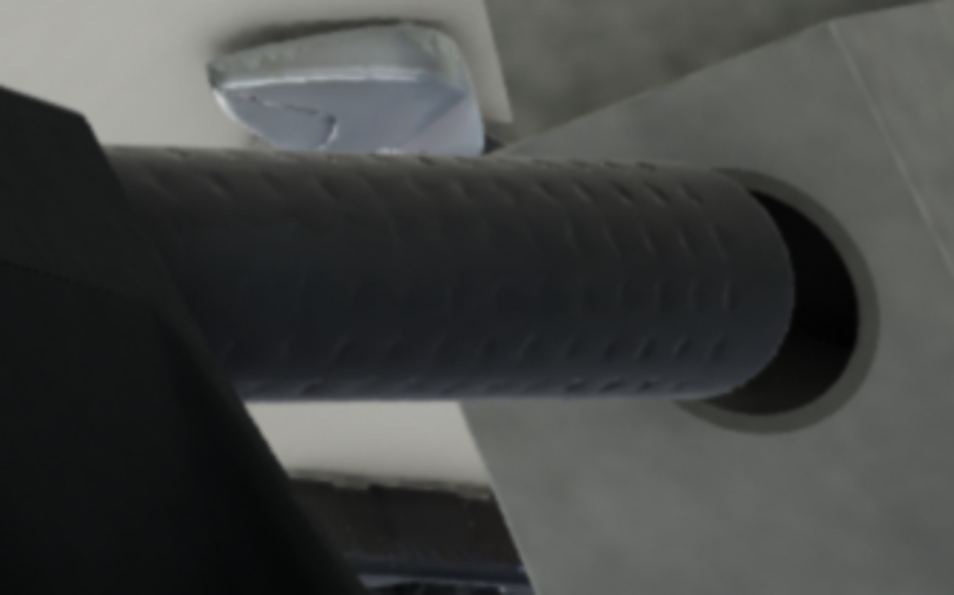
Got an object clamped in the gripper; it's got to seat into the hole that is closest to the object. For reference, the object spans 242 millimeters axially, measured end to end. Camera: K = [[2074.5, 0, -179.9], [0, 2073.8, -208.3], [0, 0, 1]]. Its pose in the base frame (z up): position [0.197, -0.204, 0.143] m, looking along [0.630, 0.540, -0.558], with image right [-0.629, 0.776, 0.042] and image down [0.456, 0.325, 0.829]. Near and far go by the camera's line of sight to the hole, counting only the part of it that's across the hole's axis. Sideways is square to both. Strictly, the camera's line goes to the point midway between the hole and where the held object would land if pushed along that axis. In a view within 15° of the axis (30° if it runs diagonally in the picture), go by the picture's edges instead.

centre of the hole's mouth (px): (737, 300)
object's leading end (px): (684, 278)
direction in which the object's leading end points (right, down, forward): [0.73, 0.16, 0.66]
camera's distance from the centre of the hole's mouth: 24.2 cm

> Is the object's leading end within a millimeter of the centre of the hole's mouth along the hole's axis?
no
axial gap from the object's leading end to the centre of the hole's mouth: 17.2 mm
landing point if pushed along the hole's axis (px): (745, 254)
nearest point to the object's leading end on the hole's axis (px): (676, 327)

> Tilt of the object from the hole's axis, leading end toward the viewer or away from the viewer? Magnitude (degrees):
0°

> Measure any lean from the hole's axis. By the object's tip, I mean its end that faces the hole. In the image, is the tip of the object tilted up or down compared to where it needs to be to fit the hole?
down

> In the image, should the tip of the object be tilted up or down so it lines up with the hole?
up

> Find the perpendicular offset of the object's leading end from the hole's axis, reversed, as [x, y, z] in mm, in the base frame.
[2.9, 1.3, 3.8]

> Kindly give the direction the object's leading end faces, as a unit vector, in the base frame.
[0.03, 0.98, -0.20]

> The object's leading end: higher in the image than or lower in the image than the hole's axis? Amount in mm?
higher, 3.8 mm

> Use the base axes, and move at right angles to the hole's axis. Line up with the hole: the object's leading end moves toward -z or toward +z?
+z

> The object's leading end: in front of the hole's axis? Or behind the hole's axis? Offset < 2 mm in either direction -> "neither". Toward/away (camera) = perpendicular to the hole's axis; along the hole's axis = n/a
in front
